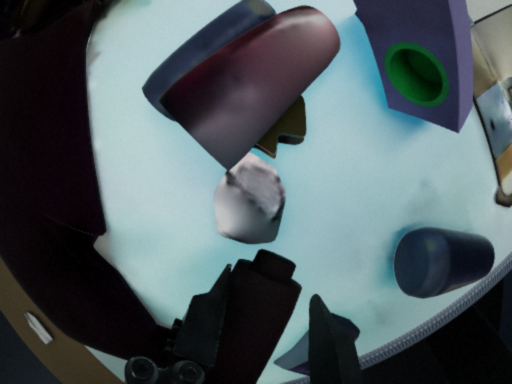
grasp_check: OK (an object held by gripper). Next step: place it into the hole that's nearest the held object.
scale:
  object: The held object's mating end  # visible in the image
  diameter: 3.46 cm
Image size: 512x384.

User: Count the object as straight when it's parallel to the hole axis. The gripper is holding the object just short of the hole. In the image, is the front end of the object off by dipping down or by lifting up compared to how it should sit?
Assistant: up

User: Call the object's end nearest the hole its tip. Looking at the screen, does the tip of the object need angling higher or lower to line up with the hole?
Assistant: Lower

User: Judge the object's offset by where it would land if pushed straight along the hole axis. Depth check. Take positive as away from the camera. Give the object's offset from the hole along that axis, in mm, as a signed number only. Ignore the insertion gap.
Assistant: +4

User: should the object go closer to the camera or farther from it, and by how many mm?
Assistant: closer to the camera, 4 mm

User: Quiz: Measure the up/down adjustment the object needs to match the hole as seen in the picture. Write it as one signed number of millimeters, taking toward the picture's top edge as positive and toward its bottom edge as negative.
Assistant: +11 mm
